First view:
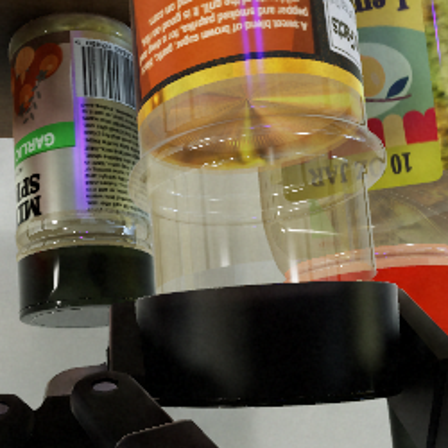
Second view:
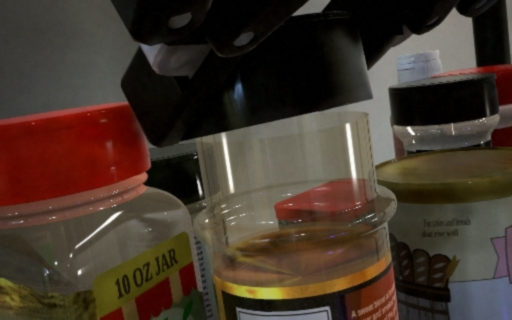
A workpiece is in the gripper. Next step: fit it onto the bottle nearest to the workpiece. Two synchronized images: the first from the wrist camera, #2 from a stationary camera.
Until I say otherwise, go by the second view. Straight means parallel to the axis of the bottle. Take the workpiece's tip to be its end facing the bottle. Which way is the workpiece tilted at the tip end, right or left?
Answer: Right
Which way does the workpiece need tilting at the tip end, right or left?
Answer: Left
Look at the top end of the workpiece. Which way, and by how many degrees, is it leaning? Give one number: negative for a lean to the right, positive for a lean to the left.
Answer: +4°
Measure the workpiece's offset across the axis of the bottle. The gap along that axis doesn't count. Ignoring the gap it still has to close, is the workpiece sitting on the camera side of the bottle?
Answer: No
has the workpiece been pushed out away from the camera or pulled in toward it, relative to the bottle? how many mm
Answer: pushed out away from the camera, 2.3 mm
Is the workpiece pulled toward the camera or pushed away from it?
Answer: pushed
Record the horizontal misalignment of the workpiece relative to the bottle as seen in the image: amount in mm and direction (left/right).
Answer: 2.5 mm left
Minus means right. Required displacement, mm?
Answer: -2.5 mm
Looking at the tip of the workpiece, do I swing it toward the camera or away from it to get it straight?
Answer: Away
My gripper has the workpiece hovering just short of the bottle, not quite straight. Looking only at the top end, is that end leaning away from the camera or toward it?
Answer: Away from the camera.
